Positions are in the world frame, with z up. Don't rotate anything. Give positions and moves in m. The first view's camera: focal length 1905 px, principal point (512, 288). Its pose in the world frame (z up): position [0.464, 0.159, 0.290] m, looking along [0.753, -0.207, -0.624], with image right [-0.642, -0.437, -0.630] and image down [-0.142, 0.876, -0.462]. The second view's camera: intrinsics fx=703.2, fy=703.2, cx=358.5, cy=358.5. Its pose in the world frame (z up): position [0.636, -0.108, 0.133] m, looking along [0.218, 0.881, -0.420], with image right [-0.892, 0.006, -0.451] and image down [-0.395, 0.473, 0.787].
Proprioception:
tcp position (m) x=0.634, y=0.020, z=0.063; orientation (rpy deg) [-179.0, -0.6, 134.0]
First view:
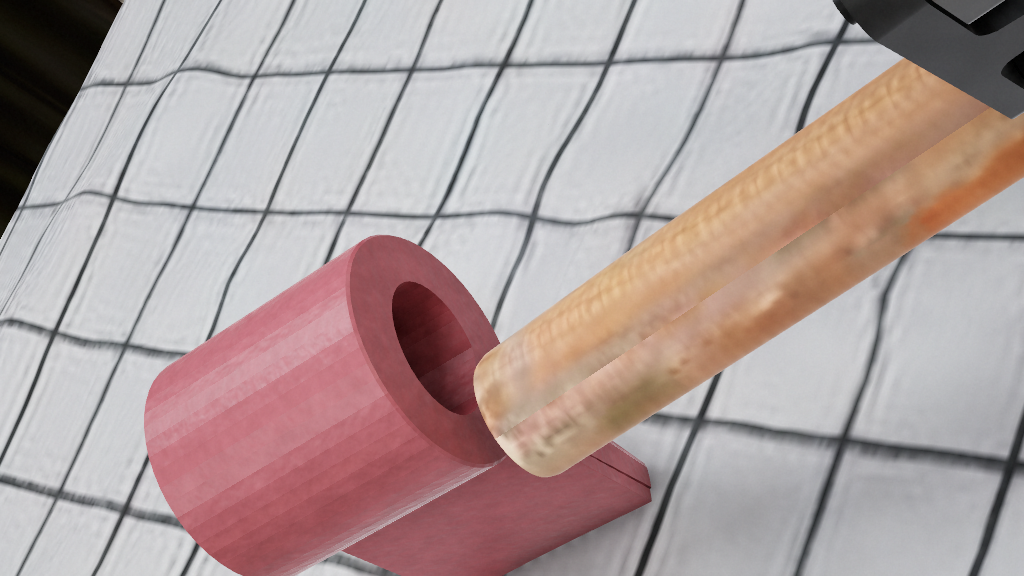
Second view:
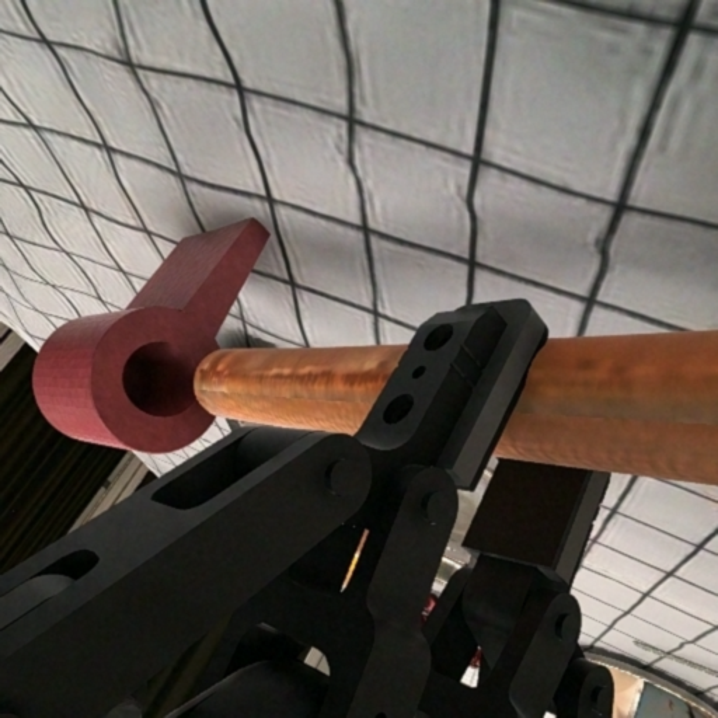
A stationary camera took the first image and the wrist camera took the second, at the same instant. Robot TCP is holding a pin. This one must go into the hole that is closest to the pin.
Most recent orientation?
[-179.0, -0.6, 134.0]
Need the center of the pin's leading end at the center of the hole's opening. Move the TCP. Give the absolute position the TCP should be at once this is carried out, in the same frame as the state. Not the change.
x=0.651, y=0.013, z=0.074
